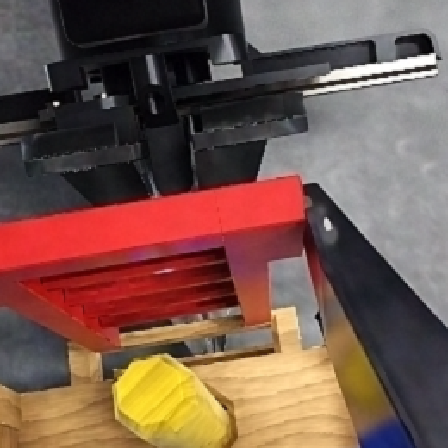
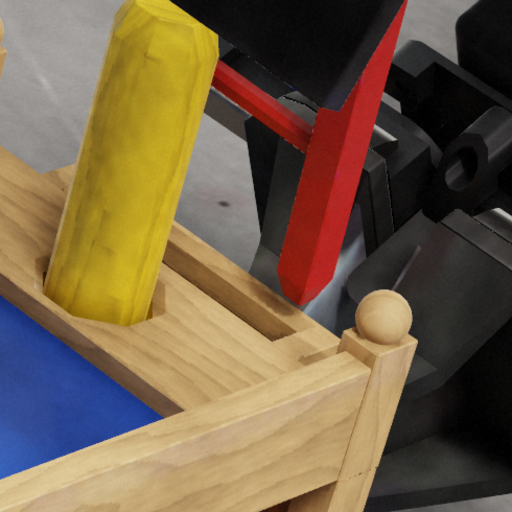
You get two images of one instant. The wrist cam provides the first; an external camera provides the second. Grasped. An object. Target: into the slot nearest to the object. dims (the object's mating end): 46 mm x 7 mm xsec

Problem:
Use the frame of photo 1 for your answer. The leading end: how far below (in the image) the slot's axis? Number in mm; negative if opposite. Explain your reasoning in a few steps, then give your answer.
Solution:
Leading end at [183, 327], slot at [183, 349]
Gap along the axis ≈ 3.7 mm
Pushed straight in, it lands at [185, 330]
Its miss has a component of 18.6 px toward the top of the picture
Scale that way ≈ 3.65 px/mm
Offset = 18.6 / 3.65 = 5.1 mm
Answer: -5.1
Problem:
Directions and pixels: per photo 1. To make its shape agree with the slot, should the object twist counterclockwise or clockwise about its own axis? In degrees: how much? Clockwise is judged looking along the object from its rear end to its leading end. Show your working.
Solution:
Across its leading end, its midline runs from [100, 341] to [265, 312]
Matched to the slot, that would run from [100, 339] to [265, 314]
So it's rolled about 1° counterclockwise
Answer: Clockwise, 1°
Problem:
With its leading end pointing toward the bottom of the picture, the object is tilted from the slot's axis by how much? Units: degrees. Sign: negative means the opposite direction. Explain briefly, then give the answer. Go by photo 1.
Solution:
Leading end at [183, 327]
50 mm back along its center line: [156, 292]
If it were straight, that would be at [141, 267]
The difference has a component of 24.9 px toward the bottom of the picture
At about 4.68 px/mm, that's 24.9 / 4.68 = 5.3 mm
Its rear end leans asin(5.3 / 50) = 6° that way, so its leading end points toward the top of the picture
Answer: -6
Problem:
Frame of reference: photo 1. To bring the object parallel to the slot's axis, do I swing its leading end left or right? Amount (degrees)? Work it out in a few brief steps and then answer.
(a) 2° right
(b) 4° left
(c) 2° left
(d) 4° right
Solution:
Leading end at [183, 327]
50 mm back along its center line: [156, 292]
If it were straight, that would be at [141, 267]
The difference has a component of 15.6 px right
At about 4.85 px/mm, that's 15.6 / 4.85 = 3.2 mm
Its rear end leans asin(3.2 / 50) = 4° that way, so its leading end points left
Answer: d
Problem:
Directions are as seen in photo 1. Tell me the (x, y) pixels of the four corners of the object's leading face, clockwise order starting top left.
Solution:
[99, 332], [264, 304], [267, 321], [101, 350]
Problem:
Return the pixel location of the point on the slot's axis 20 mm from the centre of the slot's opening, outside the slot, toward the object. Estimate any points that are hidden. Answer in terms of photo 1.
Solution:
[169, 331]
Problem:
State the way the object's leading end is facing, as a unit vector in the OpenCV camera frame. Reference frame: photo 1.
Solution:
[-0.03, 0.11, 0.99]
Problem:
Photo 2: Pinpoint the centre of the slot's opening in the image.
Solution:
[185, 257]
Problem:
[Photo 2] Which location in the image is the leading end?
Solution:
[215, 235]
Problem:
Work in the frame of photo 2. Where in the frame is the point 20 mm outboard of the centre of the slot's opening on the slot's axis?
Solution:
[214, 156]
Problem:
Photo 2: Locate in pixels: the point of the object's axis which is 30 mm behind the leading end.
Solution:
[250, 92]
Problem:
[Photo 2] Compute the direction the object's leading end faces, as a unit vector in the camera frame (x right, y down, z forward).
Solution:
[-0.17, 0.76, 0.63]
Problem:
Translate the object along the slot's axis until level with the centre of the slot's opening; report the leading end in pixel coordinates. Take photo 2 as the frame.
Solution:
[210, 253]
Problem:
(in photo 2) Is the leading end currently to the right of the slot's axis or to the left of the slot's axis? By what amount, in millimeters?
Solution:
Right, 3.8 mm
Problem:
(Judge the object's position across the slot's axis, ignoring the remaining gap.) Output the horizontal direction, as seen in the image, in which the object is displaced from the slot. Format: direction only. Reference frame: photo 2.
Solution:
right
